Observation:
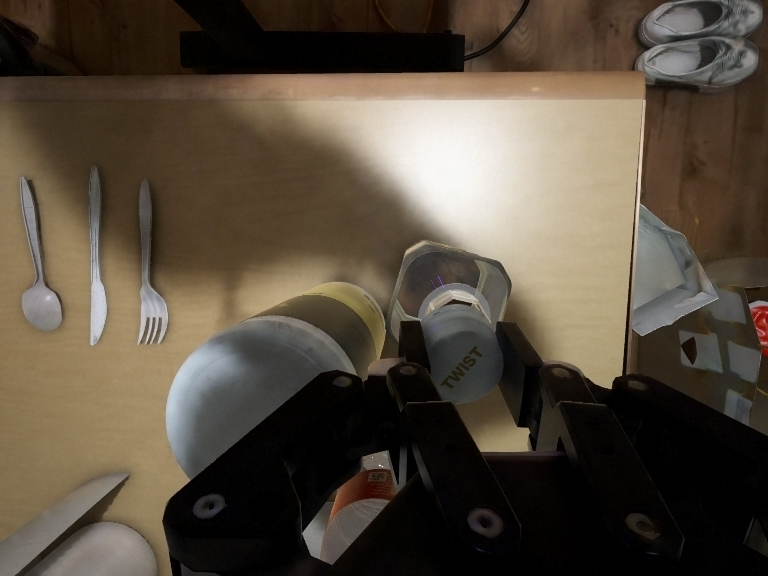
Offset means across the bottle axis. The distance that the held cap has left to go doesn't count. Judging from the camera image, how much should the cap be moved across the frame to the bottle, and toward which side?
3 mm toward the right
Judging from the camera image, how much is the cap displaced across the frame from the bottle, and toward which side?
3 mm toward the left
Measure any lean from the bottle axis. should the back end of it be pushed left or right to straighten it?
left
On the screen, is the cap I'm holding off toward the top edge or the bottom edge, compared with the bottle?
bottom
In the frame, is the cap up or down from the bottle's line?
It's down from the line in the frame.
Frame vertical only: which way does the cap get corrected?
Toward the top
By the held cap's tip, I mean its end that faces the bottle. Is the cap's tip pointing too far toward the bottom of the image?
No
